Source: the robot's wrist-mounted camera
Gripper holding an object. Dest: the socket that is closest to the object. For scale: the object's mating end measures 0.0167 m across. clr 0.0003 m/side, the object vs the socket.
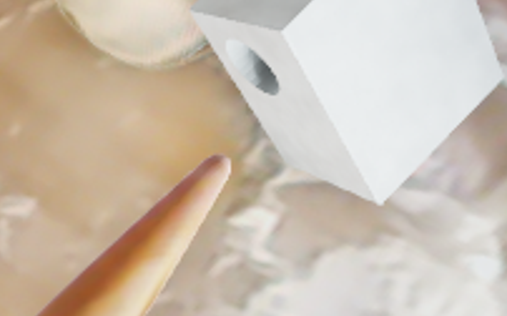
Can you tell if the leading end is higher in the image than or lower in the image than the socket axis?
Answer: Lower
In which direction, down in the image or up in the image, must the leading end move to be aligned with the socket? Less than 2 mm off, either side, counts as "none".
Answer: Up
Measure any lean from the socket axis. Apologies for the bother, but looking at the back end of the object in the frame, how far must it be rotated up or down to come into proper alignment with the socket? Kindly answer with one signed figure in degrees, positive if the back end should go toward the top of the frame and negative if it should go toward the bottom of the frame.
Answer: +5°
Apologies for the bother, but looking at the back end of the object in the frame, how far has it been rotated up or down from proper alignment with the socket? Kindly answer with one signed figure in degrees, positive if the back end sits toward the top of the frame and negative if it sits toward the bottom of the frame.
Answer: -5°
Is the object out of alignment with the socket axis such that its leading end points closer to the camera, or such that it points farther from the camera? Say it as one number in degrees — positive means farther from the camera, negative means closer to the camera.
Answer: 10
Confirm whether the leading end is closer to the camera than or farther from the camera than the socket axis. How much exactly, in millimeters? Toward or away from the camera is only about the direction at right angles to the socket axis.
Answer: Farther, 2.6 mm
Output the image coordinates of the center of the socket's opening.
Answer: [252, 67]
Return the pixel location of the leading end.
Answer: [224, 158]
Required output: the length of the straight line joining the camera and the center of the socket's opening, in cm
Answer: 19.6 cm
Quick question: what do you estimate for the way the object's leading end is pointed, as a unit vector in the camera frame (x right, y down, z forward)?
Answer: [0.61, -0.74, 0.28]
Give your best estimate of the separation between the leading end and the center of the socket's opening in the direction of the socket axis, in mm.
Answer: 19.6 mm
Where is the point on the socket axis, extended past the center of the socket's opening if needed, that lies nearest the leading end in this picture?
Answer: [195, 124]
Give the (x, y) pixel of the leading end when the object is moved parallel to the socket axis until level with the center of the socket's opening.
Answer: [280, 102]
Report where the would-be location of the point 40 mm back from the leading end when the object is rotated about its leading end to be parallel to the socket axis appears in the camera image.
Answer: [105, 277]
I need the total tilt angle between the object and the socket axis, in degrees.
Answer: 11 deg
